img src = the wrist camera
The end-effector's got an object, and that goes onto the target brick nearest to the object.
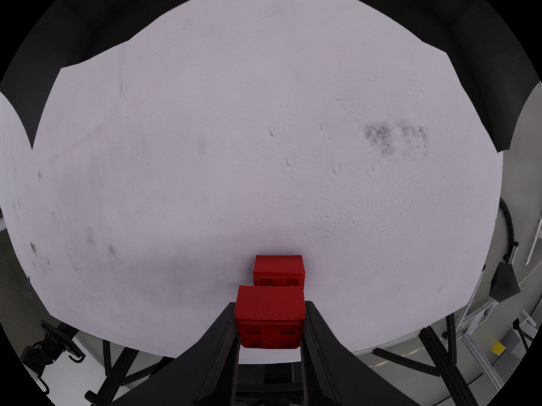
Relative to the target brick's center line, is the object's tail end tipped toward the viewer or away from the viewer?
Away
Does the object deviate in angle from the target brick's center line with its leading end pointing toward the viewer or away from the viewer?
Toward
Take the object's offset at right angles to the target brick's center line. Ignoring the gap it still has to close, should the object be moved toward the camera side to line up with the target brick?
No
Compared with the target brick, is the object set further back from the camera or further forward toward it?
Further forward
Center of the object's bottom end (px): (271, 304)
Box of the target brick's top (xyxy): [254, 275, 303, 308]
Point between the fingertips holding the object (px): (270, 309)
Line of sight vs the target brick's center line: 42°
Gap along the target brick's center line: 16.9 mm
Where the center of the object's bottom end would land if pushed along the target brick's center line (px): (272, 284)
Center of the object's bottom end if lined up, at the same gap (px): (279, 313)
